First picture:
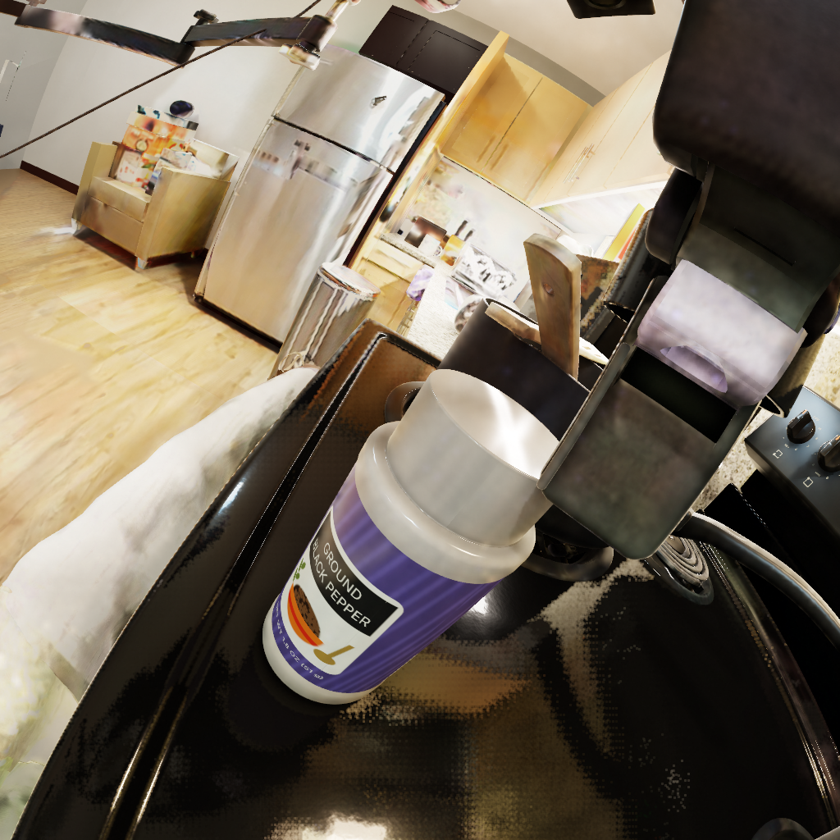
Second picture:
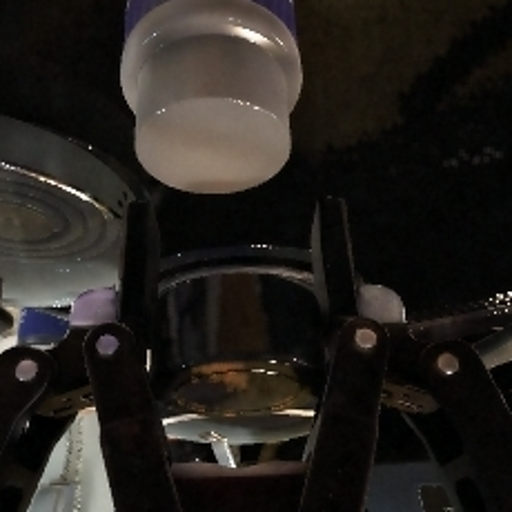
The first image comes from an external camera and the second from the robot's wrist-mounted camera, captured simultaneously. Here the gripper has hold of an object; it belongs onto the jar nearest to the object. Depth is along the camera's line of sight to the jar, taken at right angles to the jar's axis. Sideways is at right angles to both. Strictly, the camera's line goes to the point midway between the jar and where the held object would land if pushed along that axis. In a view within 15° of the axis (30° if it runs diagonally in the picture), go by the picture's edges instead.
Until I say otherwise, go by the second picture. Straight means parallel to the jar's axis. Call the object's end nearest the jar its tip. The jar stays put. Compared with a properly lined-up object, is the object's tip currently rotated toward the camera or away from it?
The tip is rotated 8° away from the camera.

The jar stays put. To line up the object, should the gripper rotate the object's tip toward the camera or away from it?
Rotate the tip 8° toward the camera.

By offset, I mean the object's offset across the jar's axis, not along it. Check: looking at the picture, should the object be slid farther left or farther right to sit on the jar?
Farther left

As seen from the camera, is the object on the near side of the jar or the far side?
far

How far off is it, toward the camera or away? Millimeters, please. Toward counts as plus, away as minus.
-23.0 mm
